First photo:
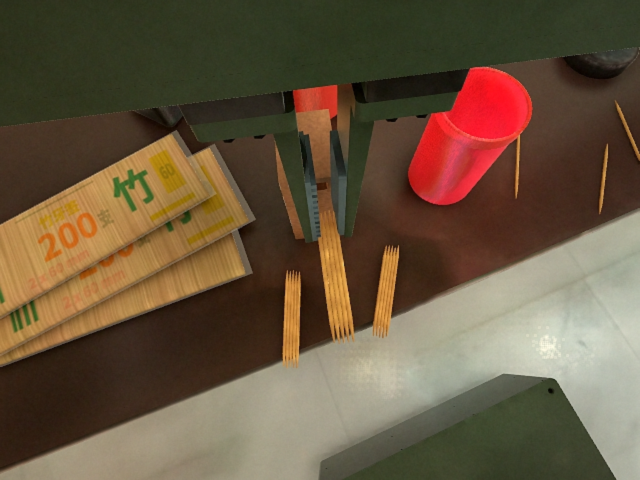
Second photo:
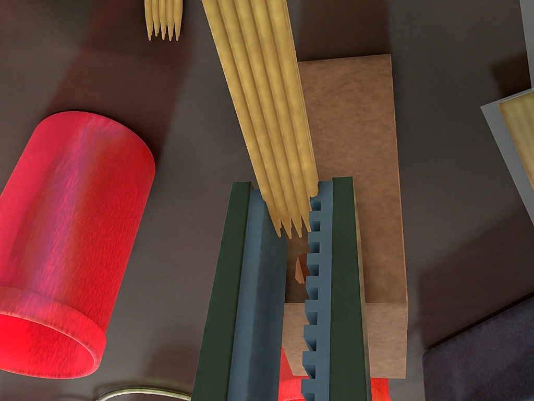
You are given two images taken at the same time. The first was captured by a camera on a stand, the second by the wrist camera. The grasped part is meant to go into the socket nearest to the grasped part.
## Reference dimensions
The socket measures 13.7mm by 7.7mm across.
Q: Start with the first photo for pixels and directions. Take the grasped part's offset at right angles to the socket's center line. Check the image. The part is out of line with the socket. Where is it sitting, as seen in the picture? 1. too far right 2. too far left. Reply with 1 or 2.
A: 1
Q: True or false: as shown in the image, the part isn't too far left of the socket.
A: True
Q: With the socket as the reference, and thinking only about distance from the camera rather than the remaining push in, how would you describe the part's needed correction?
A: Further from the camera
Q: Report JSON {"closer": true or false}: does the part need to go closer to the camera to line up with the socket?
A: {"closer": false}
